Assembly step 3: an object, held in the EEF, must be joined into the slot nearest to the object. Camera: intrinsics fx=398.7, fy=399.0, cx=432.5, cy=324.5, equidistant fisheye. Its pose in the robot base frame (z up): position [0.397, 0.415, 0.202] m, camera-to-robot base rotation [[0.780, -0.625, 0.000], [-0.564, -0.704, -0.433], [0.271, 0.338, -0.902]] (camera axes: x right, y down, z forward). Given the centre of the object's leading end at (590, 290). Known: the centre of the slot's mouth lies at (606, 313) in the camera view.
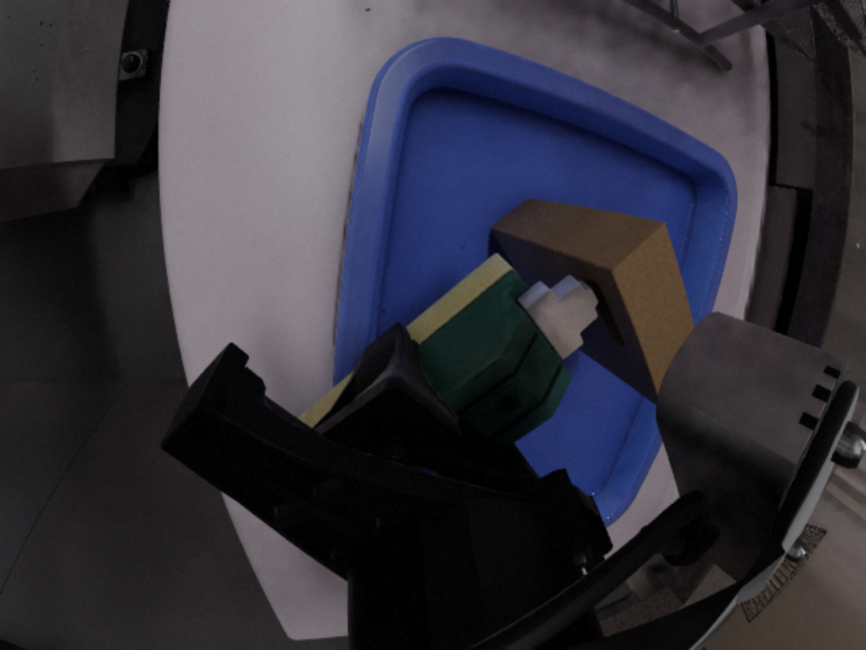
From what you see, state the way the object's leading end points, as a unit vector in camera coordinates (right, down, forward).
[0.76, -0.62, -0.17]
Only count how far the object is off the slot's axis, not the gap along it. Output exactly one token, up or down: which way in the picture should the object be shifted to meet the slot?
down
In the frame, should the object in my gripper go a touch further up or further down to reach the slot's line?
down
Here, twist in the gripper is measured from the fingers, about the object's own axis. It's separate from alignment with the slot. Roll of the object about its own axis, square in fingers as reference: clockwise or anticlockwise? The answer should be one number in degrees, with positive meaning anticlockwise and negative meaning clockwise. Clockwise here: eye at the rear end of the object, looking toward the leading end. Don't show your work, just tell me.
-5
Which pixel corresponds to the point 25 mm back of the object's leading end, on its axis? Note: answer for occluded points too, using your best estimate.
(539, 333)
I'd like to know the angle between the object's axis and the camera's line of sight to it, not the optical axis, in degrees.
79
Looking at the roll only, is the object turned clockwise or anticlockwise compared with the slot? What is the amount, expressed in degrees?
7° clockwise
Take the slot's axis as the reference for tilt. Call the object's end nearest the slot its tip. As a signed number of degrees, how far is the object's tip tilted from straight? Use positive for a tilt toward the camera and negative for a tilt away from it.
+10°
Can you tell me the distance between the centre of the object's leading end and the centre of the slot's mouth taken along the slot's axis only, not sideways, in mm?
2.8
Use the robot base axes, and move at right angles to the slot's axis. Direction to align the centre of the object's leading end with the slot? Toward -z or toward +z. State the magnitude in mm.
1.5 mm -z
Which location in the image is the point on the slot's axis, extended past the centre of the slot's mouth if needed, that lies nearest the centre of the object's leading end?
(601, 318)
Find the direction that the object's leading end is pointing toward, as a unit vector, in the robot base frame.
[0.99, 0.08, 0.15]
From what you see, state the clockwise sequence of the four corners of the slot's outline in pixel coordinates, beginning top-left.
(583, 277), (598, 283), (626, 347), (612, 339)
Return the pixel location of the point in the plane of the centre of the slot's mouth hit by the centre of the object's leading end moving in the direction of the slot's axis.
(595, 286)
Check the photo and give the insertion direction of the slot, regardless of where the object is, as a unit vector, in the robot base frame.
[1.00, 0.00, 0.00]
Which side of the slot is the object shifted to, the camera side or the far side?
The camera side, 10.5 mm.
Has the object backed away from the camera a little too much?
No
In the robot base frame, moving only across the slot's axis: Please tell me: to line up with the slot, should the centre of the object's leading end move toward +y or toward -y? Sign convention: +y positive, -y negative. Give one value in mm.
-15.0
